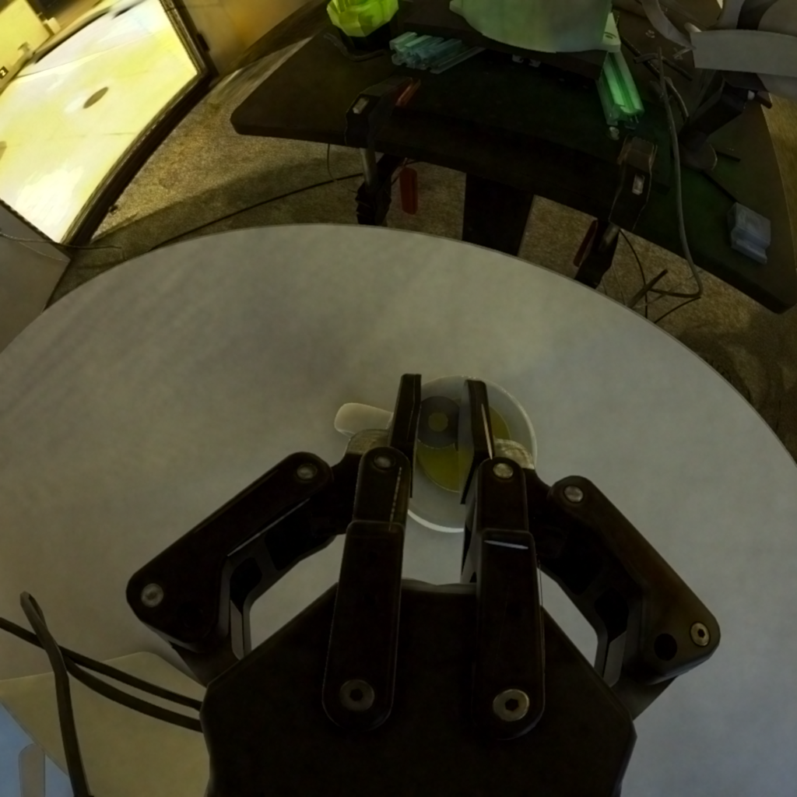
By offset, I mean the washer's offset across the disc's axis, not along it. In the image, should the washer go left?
No
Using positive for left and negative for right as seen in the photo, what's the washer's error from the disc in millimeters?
+10 mm
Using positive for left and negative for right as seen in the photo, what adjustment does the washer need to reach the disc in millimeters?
-10 mm
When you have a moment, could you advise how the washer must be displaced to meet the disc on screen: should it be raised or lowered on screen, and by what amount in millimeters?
Lowered, 7 mm
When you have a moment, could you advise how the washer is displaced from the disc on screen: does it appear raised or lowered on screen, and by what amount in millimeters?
Raised, 7 mm
